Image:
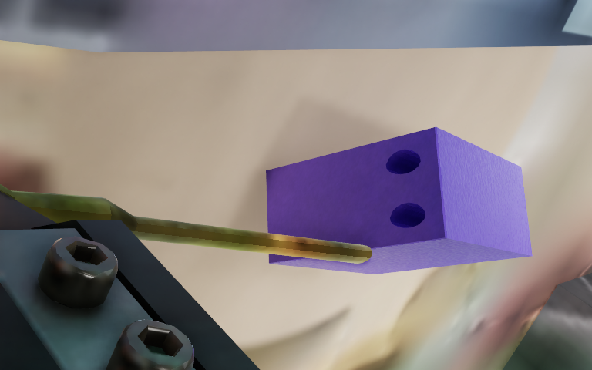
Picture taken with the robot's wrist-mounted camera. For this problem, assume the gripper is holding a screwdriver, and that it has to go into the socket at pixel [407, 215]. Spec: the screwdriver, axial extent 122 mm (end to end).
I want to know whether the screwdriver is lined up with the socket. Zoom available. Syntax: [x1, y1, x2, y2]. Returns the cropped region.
[230, 90, 510, 370]
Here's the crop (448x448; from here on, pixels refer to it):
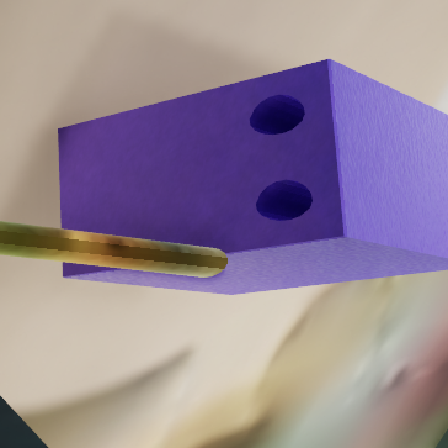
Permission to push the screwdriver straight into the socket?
Not yet. Swing the screwdriver's tail end 12° toward the camera, pivoting on its leading end. Shift the screwdriver 9 mm up in the image and 4 mm away from the camera. Then slide it straight in.
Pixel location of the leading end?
(209, 262)
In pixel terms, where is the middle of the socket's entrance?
(283, 200)
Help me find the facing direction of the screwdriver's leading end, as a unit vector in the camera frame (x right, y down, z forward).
[0.78, 0.16, 0.61]
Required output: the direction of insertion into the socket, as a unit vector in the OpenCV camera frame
[0.63, 0.16, 0.76]
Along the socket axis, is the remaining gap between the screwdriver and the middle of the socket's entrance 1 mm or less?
No
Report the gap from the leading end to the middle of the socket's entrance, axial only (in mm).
21 mm
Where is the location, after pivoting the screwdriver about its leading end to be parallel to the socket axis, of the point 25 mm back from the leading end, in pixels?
(68, 243)
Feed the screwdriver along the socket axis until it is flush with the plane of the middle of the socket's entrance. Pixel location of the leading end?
(299, 275)
